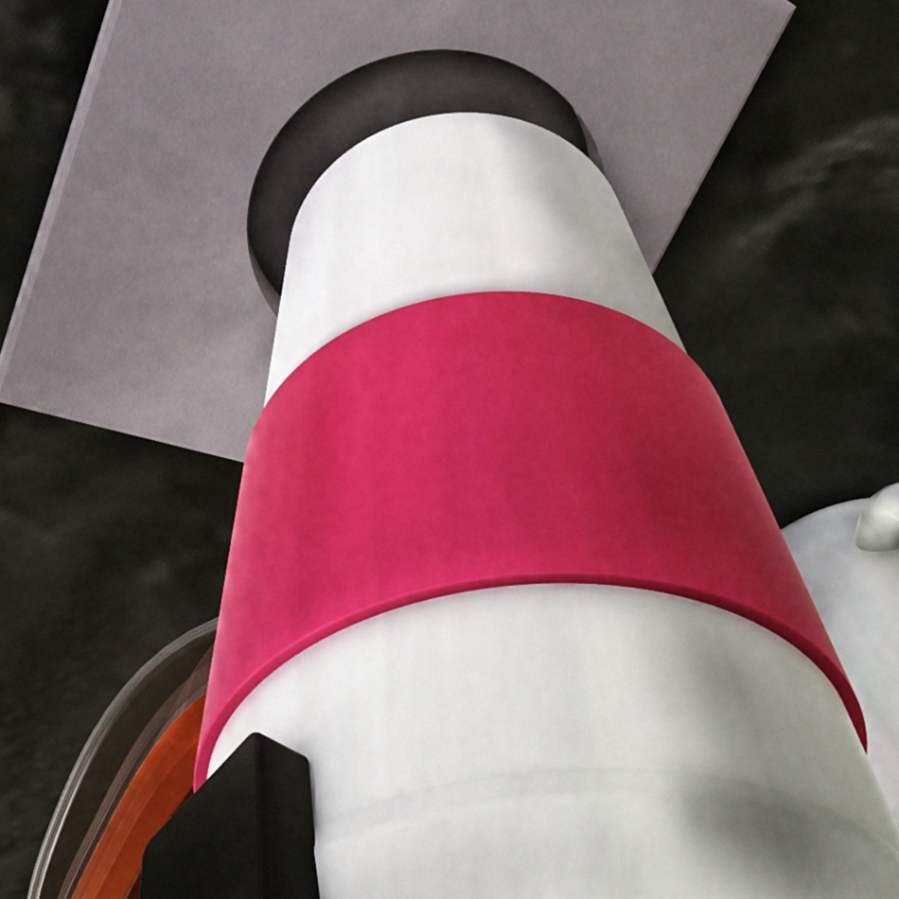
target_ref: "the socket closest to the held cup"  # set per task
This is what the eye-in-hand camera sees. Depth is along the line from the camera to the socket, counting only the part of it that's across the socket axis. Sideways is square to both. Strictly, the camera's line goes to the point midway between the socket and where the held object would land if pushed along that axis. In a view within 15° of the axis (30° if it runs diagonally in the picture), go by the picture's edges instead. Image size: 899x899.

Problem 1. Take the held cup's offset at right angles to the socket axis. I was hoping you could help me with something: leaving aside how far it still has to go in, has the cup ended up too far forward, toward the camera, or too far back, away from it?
back
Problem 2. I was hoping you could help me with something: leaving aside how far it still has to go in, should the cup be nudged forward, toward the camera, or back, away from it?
forward
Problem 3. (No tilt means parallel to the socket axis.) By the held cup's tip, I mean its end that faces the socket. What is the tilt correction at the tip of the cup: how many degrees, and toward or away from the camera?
6° away from the camera
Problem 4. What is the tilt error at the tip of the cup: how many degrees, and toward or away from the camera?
6° toward the camera
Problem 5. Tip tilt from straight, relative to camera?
6° toward the camera.
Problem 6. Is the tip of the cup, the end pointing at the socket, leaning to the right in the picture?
Yes
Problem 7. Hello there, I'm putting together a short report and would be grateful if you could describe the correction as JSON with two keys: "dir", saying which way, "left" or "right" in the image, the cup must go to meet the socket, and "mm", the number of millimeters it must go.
{"dir": "left", "mm": 2.9}
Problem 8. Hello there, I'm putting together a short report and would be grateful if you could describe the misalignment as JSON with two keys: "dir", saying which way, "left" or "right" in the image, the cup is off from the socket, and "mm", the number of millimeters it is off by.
{"dir": "right", "mm": 2.9}
